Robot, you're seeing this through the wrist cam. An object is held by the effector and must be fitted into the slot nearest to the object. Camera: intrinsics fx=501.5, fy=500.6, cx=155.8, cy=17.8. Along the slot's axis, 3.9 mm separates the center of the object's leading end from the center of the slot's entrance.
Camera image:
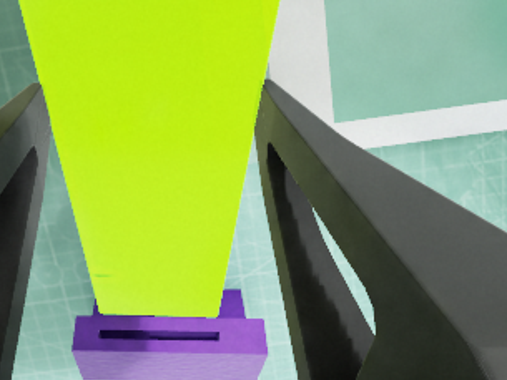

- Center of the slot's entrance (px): (159,335)
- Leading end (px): (158,312)
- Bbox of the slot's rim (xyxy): [98, 329, 219, 341]
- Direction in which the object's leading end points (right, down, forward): [0.01, 0.74, 0.67]
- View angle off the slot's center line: 16 deg
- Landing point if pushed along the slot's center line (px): (158,315)
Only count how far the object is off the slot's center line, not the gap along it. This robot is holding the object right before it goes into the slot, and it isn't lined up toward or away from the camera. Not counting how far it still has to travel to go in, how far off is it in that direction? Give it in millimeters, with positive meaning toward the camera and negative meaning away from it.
-7 mm
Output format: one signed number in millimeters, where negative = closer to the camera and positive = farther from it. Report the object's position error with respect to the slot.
7
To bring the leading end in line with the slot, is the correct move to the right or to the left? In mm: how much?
0 mm
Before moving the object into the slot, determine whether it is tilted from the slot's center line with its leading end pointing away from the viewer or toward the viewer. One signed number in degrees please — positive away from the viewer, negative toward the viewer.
1
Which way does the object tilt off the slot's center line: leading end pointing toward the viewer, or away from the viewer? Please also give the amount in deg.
1 deg away
